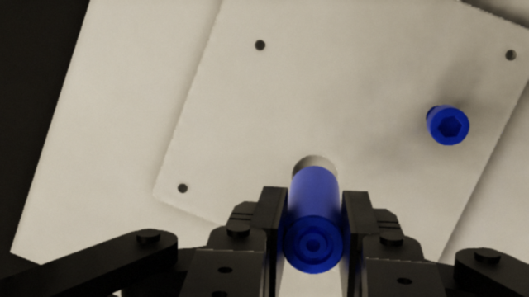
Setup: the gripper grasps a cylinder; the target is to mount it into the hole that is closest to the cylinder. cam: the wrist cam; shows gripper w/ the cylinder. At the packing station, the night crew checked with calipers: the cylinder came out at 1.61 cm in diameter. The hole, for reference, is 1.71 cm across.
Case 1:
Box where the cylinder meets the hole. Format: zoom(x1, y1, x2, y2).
zoom(210, 100, 390, 280)
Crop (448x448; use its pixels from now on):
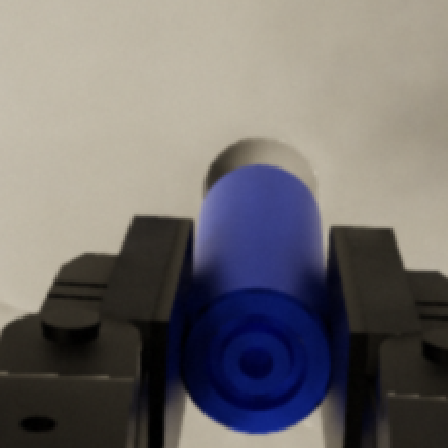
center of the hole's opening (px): (261, 193)
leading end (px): (259, 221)
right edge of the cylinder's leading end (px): (320, 223)
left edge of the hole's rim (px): (203, 192)
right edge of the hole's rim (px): (319, 194)
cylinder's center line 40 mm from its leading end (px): (257, 330)
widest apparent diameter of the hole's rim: 115 px
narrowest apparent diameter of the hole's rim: 110 px
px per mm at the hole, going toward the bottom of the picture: 6.5
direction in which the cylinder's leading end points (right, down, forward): [0.08, -0.23, 0.97]
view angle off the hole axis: 14.7°
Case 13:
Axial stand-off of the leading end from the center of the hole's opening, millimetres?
Unclear from nearly end-on: roughly 7 to 31 mm. A look from the side would help.
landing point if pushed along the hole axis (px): (261, 174)
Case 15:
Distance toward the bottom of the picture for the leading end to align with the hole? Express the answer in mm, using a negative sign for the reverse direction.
3.0
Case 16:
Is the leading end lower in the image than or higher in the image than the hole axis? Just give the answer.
higher
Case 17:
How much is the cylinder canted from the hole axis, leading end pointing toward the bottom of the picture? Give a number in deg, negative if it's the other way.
-1.4
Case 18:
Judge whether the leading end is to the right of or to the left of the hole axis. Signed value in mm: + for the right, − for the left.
-0.1
